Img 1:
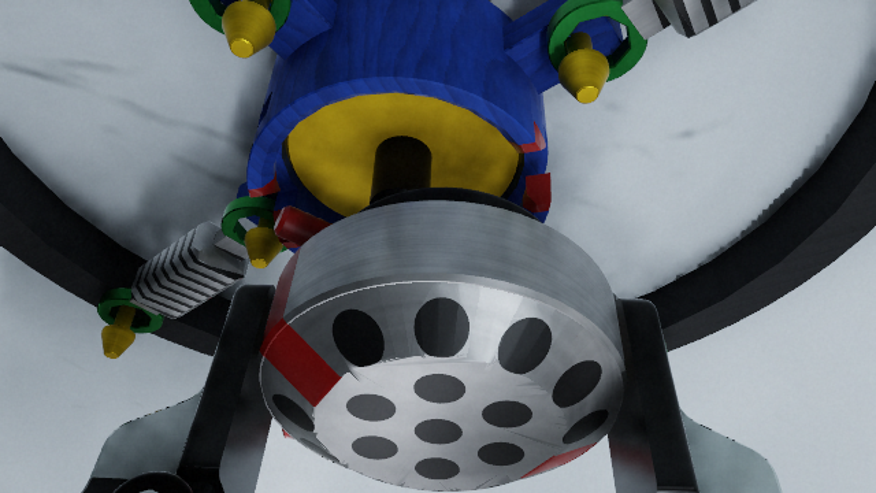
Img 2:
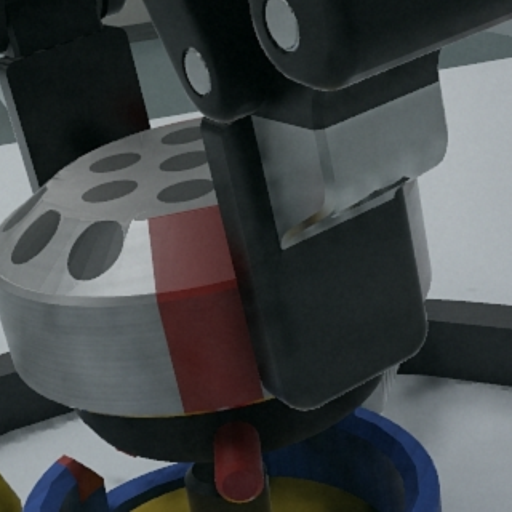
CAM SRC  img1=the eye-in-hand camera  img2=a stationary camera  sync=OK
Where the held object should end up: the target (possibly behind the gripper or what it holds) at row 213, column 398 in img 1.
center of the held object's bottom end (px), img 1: (446, 275)
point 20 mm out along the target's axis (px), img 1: (391, 296)
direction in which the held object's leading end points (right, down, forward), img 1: [0.05, -0.71, 0.71]
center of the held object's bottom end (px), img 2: (234, 373)
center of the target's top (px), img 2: (224, 466)
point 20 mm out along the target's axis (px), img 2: (206, 339)
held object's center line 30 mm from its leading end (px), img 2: (193, 193)
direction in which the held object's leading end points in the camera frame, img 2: [0.21, 0.92, 0.33]
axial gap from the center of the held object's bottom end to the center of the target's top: 8.3 mm
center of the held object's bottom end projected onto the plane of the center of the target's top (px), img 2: (241, 422)
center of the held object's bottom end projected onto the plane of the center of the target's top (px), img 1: (447, 243)
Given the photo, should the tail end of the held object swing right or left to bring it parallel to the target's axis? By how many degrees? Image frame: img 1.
right, 1°
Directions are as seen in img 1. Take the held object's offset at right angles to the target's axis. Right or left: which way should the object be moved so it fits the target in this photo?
left
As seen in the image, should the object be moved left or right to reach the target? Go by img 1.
Left
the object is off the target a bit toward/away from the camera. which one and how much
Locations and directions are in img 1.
away, 8.6 mm
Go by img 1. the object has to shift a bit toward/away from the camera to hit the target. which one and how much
toward, 8.6 mm
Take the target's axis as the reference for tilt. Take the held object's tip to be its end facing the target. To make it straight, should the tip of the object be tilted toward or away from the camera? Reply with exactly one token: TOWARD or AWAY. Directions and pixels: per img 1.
TOWARD
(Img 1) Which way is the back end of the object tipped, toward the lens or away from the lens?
Toward the lens
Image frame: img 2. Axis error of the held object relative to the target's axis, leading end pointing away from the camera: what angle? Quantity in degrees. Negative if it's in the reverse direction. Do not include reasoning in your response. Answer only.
4
